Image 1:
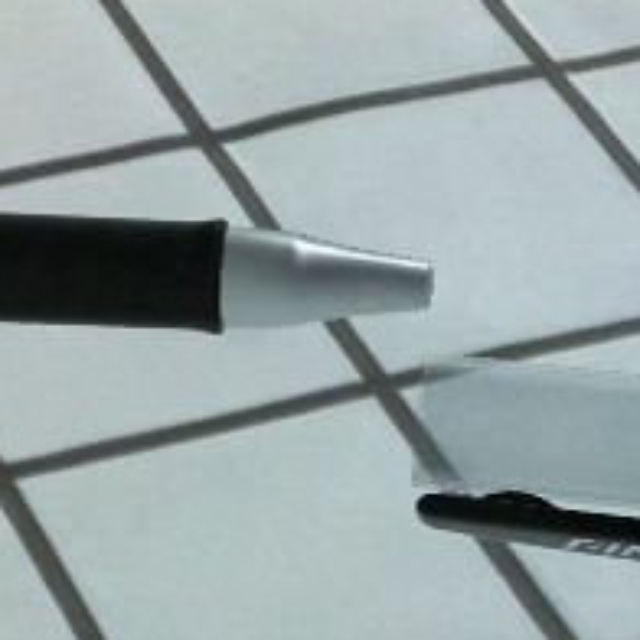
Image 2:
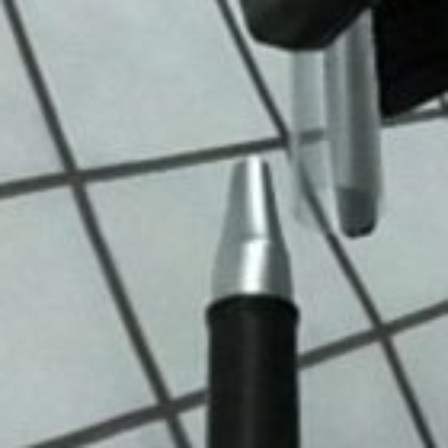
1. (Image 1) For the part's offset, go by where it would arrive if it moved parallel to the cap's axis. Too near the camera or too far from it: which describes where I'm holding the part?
Too far from it.
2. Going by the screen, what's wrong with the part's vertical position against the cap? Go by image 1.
It's high
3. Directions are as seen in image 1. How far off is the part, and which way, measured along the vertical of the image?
10 mm toward the top
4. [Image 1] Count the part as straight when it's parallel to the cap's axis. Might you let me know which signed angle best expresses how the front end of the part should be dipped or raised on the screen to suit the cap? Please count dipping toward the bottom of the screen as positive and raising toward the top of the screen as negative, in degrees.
+3°
